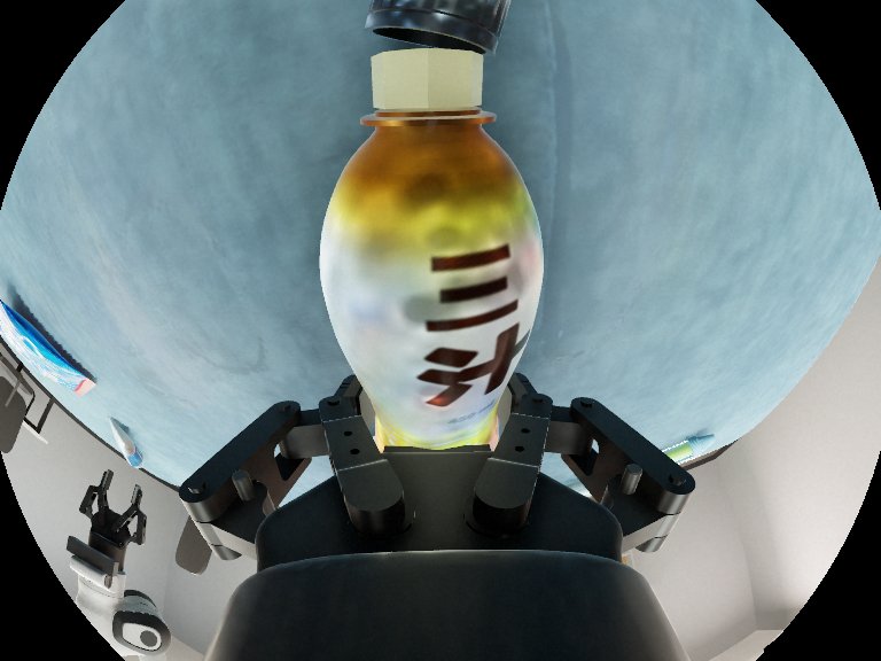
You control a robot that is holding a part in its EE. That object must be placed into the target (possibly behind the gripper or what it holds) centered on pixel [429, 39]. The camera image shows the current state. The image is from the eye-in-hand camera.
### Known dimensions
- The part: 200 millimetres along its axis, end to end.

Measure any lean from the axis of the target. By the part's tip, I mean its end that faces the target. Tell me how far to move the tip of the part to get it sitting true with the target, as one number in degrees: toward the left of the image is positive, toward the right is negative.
-13.8°

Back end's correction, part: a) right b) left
b
